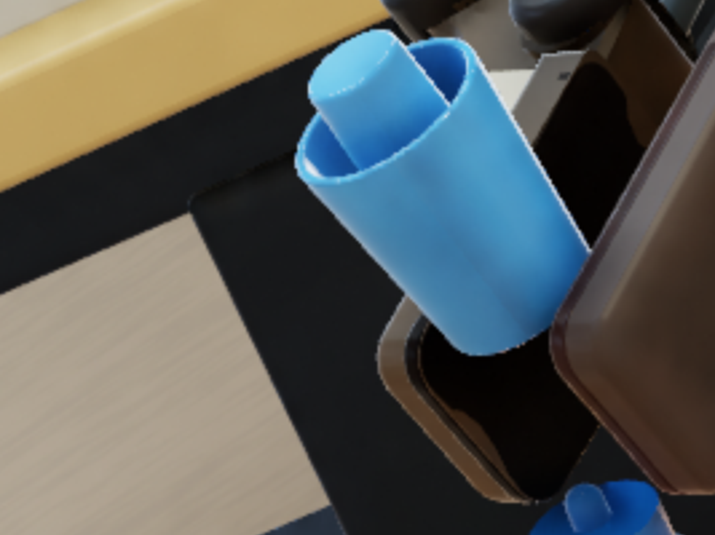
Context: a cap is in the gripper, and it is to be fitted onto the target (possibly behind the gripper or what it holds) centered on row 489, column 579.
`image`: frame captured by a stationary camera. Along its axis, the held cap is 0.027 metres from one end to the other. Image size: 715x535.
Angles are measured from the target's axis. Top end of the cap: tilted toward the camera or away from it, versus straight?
Toward
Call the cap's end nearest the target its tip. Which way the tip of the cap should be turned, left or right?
It should be turned to the left.
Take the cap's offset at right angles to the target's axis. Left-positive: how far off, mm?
-2 mm
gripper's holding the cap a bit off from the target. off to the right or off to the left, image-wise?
to the right
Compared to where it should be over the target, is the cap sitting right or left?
right
